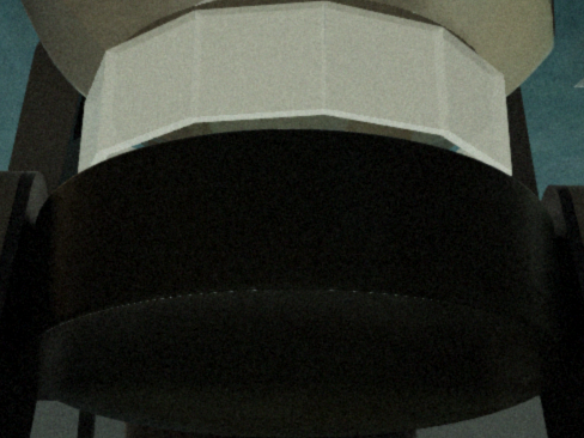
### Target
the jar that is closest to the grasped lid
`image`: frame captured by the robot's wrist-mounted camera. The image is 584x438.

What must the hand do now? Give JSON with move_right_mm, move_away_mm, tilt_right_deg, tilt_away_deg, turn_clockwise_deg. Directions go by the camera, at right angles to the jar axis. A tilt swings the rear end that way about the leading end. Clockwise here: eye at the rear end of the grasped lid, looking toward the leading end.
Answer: {"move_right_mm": 0.0, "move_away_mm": 3.6, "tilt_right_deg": 1, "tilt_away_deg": 4, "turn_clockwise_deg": 0}
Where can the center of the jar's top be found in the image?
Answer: [298, 206]
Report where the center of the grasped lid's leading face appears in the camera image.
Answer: [298, 251]
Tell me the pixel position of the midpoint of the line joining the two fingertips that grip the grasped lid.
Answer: [298, 227]
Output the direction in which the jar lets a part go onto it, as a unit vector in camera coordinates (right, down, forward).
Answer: [-0.03, -0.92, 0.38]
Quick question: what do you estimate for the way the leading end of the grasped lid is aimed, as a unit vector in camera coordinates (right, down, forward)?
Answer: [-0.02, -0.89, 0.45]
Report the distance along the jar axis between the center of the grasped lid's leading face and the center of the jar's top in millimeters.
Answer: 7.6 mm
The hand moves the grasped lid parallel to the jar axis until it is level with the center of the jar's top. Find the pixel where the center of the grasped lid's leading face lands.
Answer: [298, 196]
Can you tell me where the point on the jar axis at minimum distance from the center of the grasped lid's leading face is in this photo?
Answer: [298, 260]
